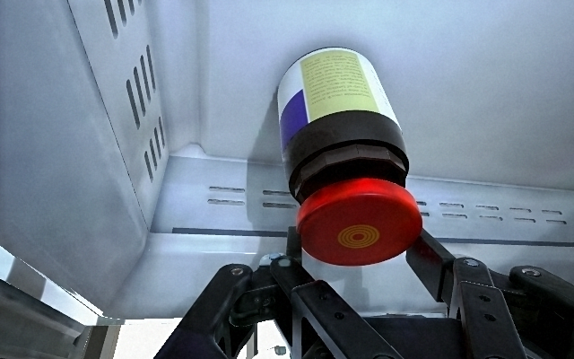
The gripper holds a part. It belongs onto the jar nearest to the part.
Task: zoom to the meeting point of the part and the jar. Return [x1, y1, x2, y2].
[250, 110, 440, 300]
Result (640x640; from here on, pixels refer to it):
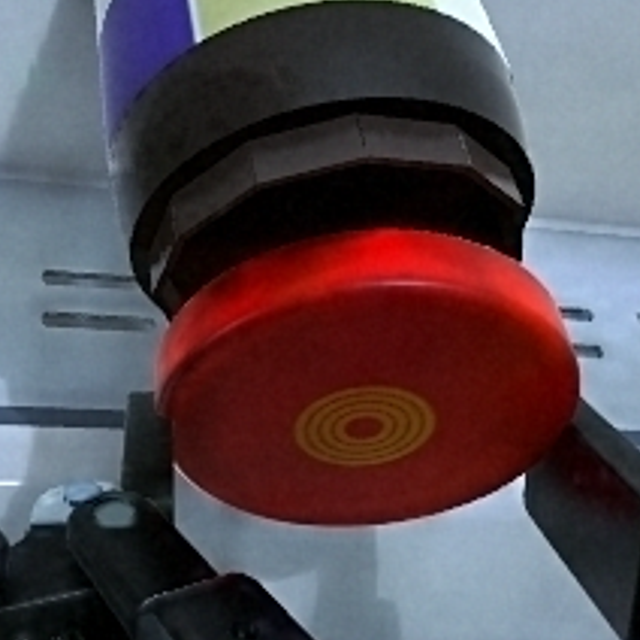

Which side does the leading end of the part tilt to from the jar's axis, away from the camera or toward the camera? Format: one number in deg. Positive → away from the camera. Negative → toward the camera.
+10.3

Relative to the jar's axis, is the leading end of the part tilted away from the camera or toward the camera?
Away

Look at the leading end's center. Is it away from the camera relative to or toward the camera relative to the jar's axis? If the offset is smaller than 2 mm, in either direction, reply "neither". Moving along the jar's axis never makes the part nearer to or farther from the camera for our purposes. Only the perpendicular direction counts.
Away

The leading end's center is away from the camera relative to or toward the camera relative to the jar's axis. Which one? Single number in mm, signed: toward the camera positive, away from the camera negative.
-14

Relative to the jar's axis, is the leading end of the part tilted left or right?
Right

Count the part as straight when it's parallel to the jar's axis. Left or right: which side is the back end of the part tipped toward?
Left

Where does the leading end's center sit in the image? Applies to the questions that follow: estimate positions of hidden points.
(353, 370)

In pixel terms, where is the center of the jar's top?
(337, 279)

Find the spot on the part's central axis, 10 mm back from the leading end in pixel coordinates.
(362, 422)

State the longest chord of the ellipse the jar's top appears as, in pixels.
377 px

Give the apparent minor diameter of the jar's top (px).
196 px

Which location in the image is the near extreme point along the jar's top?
(311, 166)

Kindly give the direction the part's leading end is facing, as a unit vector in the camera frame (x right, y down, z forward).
[0.02, -0.70, 0.72]

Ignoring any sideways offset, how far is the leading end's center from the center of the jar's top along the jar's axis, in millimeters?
9 mm

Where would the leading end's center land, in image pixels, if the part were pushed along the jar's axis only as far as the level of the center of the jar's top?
(342, 322)

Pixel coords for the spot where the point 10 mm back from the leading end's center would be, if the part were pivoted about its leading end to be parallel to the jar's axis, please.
(366, 427)

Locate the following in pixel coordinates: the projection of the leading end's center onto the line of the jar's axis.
(348, 328)
